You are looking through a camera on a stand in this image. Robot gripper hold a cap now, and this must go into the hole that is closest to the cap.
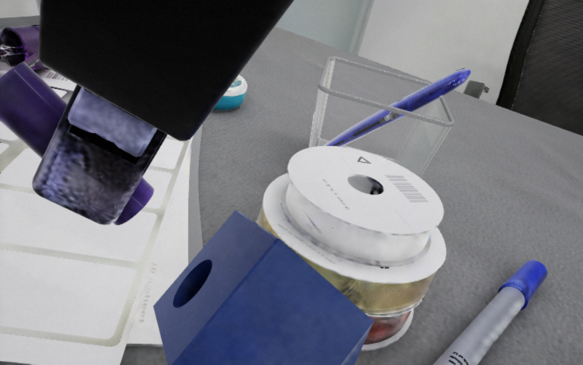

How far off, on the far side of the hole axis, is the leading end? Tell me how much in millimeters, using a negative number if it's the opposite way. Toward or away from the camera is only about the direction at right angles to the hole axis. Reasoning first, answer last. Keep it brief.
Leading end at (134, 206), hole at (192, 282)
Gap along the axis ≈ 27.7 mm
Pushed straight in, it lands at (207, 263)
Its miss has a component of 0.3 px toward the camera
Scale that way ≈ 1.09 px/mm
Offset = 0.3 / 1.09 = 0.3 mm
So: -0.3
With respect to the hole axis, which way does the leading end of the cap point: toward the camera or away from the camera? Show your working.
If it were straight, the cap would be seen about 82° from end-on
It's seen about 75° from end-on
Its rear end leans 82 - 75 = 7° toward the camera, so its leading end points away from the camera
So: away
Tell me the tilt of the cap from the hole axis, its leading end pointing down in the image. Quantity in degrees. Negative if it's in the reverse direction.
5
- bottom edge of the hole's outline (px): (173, 306)
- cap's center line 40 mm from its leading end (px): (17, 96)
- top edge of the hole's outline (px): (210, 259)
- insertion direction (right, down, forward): [0.68, 0.64, 0.35]
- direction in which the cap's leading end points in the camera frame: [0.57, 0.69, 0.43]
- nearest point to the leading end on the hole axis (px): (117, 226)
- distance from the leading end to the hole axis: 7.1 mm
